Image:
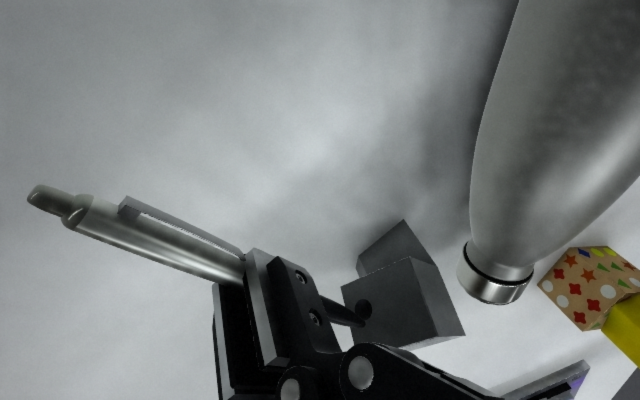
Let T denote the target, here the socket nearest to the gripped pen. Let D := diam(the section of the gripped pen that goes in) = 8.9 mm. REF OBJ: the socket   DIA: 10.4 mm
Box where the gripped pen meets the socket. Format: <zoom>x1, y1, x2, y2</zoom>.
<zoom>310, 260, 410, 360</zoom>
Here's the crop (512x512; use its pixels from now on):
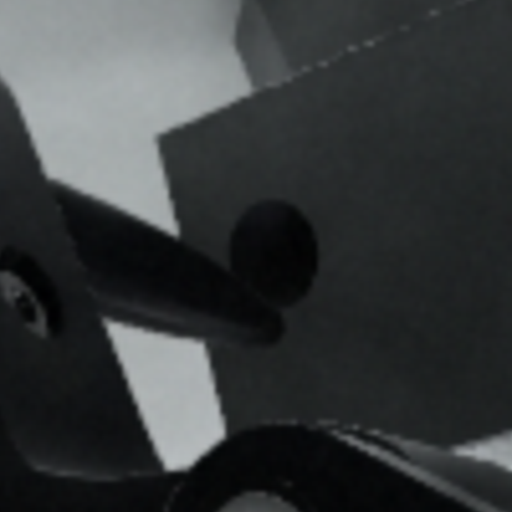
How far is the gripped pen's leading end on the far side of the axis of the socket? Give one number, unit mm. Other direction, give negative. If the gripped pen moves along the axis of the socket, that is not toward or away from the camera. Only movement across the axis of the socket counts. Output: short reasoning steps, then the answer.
Leading end at (271, 327), socket at (272, 254)
Gap along the axis ≈ 3.5 mm
Pushed straight in, it lands at (290, 328)
Its miss has a component of 17.8 px nearer to the camera
Scale that way ≈ 8.73 px/mm
Offset = 17.8 / 8.73 = 2.0 mm
=> -2.0
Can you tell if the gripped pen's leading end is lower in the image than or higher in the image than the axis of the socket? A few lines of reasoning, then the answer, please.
Leading end at (271, 327), socket at (272, 254)
Gap along the axis ≈ 3.5 mm
Pushed straight in, it lands at (290, 328)
Its miss has a component of 73.0 px toward the bottom of the picture
Scale that way ≈ 10.83 px/mm
Offset = 73.0 / 10.83 = 6.7 mm
=> lower
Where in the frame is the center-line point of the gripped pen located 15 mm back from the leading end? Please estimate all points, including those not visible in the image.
(187, 293)
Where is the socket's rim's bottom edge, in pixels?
(272, 310)
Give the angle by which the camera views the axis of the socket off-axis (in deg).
32
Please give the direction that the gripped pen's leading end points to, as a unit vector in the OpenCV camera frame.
[0.59, 0.46, 0.66]
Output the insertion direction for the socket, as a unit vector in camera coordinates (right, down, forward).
[0.64, 0.29, 0.71]
